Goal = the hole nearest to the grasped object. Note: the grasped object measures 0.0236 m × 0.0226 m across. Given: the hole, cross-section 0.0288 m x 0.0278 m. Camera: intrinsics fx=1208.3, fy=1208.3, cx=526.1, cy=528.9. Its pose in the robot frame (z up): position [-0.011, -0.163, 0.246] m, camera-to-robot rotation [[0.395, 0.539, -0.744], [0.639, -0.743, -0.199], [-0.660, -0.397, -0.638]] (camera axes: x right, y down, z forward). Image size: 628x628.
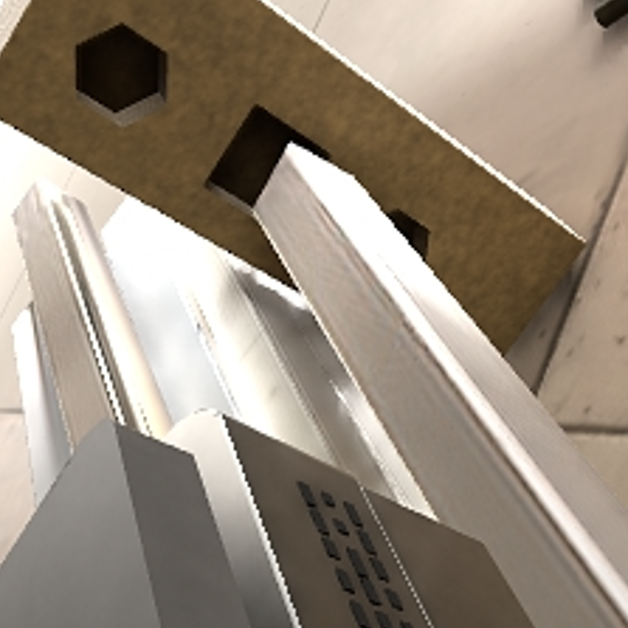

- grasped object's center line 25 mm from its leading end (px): (324, 223)

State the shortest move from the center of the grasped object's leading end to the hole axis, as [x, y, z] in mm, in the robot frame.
[0.0, -1.2, 10.3]

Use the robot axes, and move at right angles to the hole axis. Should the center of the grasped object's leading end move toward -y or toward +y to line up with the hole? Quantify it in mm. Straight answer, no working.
1.2 mm -y

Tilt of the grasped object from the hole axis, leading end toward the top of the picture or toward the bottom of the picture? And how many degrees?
0 degrees

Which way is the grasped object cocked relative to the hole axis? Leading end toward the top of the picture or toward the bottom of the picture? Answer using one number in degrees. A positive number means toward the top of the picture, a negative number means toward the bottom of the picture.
0

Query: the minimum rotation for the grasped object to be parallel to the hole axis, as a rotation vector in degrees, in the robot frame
[0, 1, 1]
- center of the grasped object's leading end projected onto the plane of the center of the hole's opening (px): (297, 187)
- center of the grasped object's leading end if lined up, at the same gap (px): (273, 177)
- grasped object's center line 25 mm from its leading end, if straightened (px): (326, 223)
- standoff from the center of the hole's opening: 6.9 mm
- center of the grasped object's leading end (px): (303, 194)
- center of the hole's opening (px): (268, 170)
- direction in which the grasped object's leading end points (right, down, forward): [-0.37, -0.54, 0.76]
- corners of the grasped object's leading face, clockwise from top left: (290, 141), (355, 177), (316, 245), (251, 211)

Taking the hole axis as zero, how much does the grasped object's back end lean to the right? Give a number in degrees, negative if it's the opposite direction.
-1

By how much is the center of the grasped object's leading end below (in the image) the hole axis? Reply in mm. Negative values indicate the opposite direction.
6.3
